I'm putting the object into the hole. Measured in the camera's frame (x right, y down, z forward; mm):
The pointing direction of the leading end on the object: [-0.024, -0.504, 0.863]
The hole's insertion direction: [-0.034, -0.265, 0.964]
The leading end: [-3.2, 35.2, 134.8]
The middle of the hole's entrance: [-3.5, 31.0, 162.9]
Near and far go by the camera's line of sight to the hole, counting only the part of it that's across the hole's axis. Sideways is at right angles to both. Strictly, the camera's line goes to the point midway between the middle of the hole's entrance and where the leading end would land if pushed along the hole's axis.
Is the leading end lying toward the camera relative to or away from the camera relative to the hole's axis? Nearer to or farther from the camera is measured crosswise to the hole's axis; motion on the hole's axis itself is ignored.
Toward
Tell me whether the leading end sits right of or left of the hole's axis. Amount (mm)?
Left, 0.6 mm
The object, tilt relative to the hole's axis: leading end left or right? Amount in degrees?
Right, 0.8 degrees
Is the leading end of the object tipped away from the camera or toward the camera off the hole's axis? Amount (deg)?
Toward, 14.9 degrees
